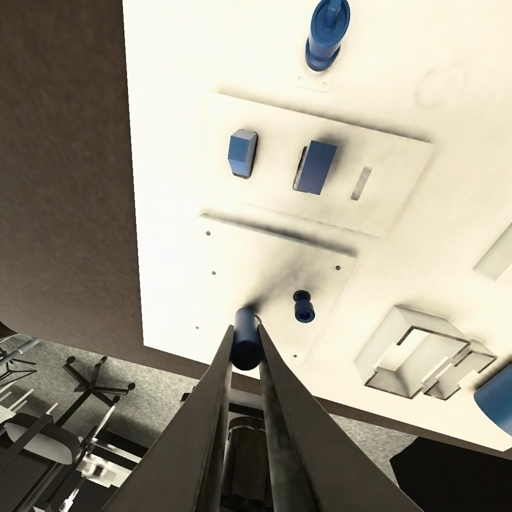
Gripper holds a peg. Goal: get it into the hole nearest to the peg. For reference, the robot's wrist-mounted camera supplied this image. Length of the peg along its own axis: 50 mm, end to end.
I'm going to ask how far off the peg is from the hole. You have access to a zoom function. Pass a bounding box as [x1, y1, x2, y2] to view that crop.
[180, 280, 330, 430]
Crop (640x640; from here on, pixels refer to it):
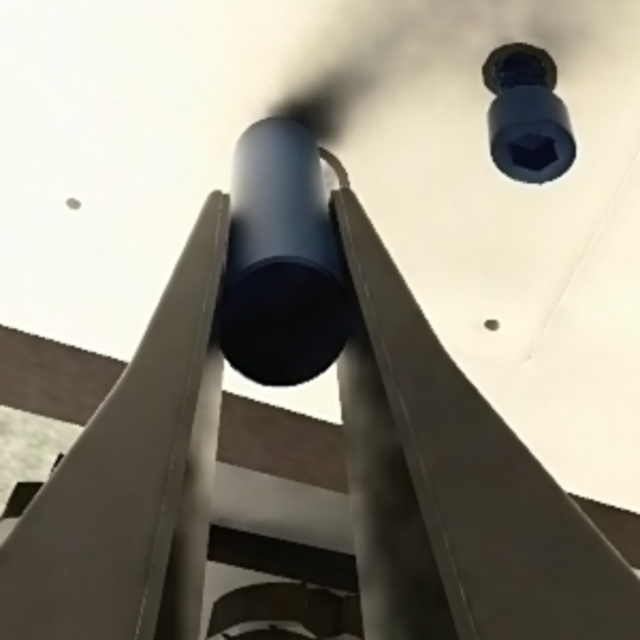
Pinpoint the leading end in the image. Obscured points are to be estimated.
(276, 158)
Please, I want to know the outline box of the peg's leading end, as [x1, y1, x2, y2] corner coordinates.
[232, 115, 318, 200]
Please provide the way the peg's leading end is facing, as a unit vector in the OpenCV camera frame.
[-0.08, -0.04, 1.00]
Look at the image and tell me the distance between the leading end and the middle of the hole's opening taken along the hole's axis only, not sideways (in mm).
5.0 mm
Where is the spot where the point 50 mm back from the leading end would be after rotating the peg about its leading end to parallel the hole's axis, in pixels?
(194, 446)
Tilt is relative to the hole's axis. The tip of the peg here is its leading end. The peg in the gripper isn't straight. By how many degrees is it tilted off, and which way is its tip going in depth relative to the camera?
23.4°, tip away from the camera
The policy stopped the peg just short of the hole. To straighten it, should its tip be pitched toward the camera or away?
Its tip should be pitched toward the camera.
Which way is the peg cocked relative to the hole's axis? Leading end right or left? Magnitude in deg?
left, 7.5 degrees
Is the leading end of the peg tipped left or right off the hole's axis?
left
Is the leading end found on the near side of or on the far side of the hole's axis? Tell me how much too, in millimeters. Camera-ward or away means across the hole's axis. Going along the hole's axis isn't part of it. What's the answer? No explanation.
near side, 9.6 mm
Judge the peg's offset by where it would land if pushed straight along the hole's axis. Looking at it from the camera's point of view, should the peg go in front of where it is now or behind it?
behind
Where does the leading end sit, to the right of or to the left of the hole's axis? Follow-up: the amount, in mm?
left, 4.8 mm
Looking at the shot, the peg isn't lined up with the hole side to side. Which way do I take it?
Right
